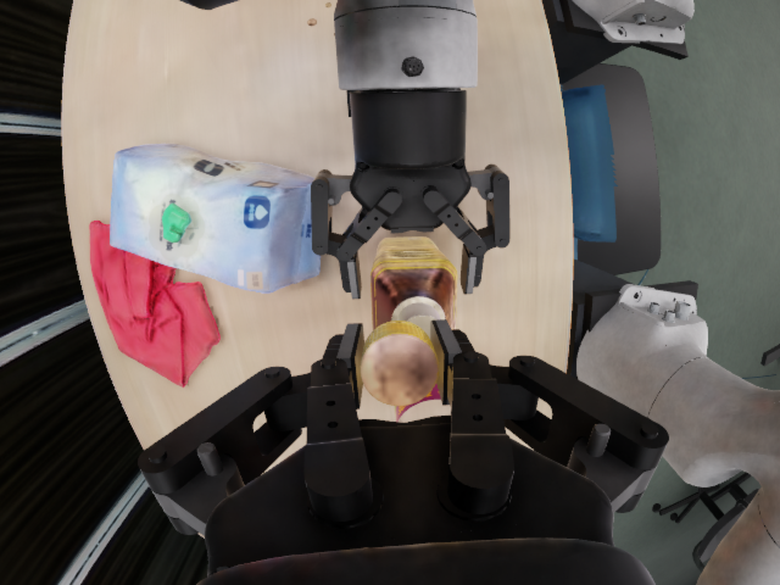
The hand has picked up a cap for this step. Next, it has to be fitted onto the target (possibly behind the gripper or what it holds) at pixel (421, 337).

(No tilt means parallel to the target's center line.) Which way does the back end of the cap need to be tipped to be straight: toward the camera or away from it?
The back end needs to be tipped away from the camera.
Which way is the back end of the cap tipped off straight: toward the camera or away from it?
The back end is tipped toward the camera.
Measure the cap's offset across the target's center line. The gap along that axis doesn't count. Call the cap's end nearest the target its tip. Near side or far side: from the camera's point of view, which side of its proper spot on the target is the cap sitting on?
Near side
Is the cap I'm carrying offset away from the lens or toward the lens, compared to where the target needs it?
It's offset toward the lens.
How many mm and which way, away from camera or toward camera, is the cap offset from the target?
4.0 mm toward the camera.
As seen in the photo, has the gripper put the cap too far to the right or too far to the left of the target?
It has put it too far to the left.
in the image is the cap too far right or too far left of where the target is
too far left
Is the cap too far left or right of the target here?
left
